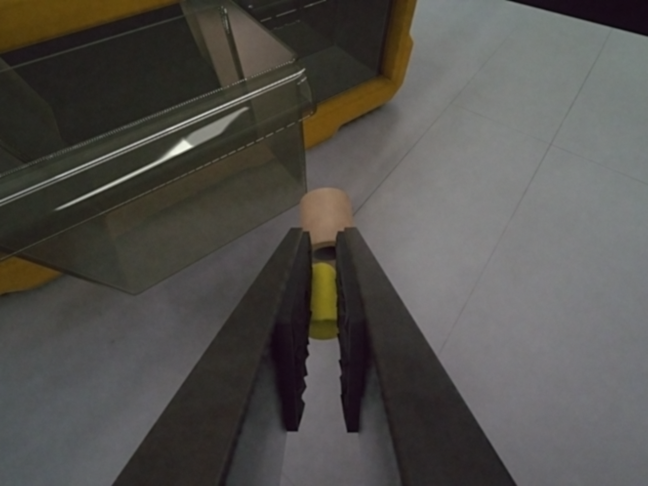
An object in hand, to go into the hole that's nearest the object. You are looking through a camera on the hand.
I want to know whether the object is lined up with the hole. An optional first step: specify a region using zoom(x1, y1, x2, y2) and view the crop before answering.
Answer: zoom(230, 210, 400, 380)
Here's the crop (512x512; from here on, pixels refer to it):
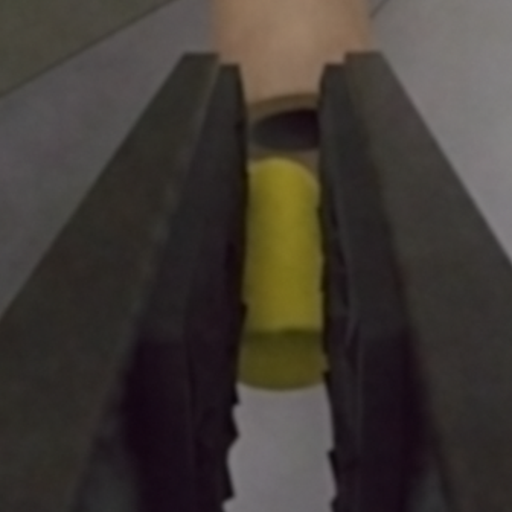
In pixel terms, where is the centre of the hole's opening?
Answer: [300, 131]
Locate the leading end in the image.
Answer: [273, 171]
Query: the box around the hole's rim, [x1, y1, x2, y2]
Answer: [250, 108, 350, 151]
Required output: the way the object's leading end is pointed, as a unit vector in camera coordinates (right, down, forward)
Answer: [-0.07, -0.68, 0.73]
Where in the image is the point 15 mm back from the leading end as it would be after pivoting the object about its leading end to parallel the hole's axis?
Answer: [282, 298]
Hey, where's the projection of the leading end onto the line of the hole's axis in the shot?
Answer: [304, 178]
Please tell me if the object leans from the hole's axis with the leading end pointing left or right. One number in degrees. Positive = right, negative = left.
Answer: -0.9
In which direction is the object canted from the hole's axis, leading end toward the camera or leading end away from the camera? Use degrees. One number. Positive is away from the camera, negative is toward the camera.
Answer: 19.4
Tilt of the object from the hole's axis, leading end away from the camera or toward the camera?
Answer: Away
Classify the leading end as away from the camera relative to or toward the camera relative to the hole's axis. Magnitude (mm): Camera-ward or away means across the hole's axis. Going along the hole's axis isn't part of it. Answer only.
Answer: 3 mm toward
